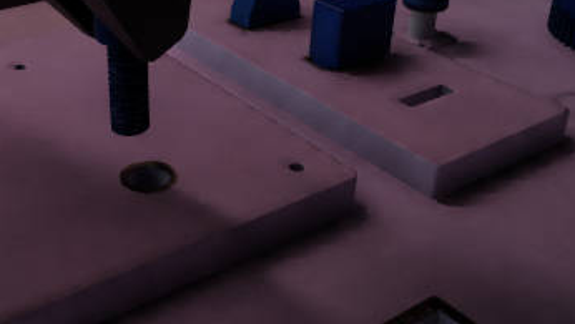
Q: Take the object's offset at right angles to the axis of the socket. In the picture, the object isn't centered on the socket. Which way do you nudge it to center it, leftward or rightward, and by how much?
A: Rightward, 3.7 mm
